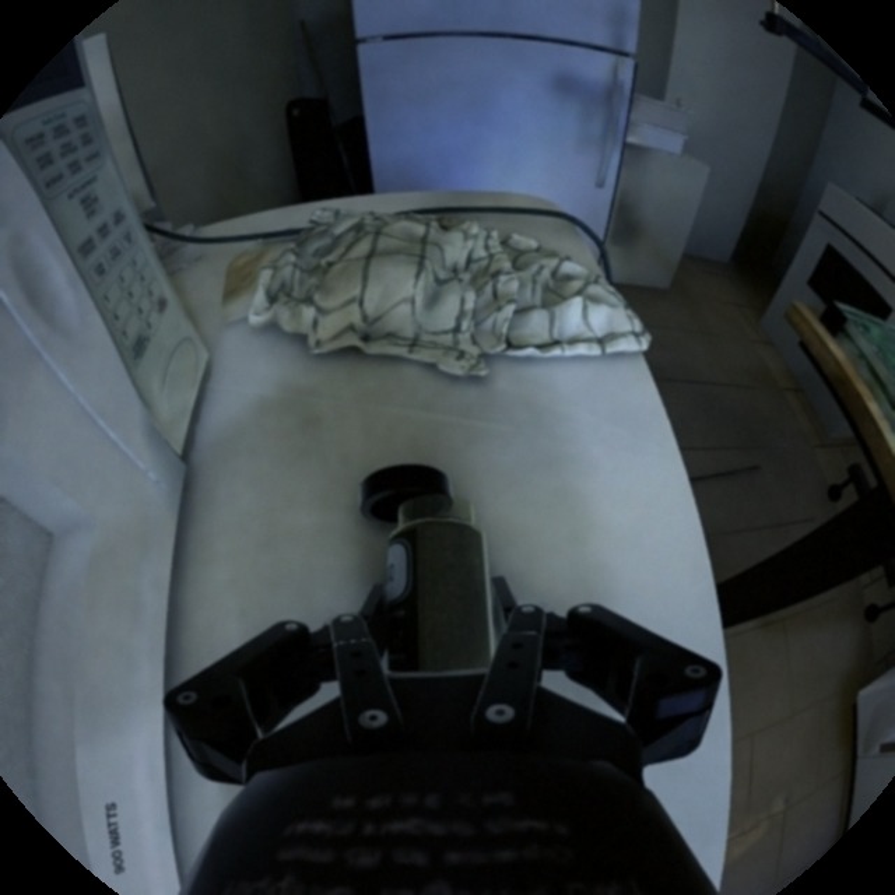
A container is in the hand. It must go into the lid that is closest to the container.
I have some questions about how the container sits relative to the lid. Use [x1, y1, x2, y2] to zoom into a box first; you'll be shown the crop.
[320, 430, 570, 680]
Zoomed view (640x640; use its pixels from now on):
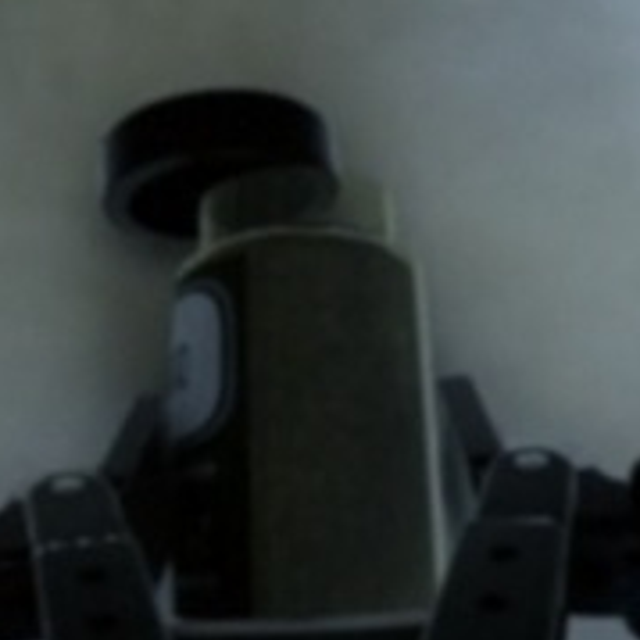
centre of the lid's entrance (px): [221, 203]
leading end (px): [296, 206]
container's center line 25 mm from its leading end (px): [300, 337]
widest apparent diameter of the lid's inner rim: 188 px
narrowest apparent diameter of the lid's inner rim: 78 px
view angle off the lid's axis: 66 degrees
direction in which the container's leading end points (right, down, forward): [-0.04, -0.84, 0.54]
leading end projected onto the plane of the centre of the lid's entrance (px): [294, 195]
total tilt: 6 degrees
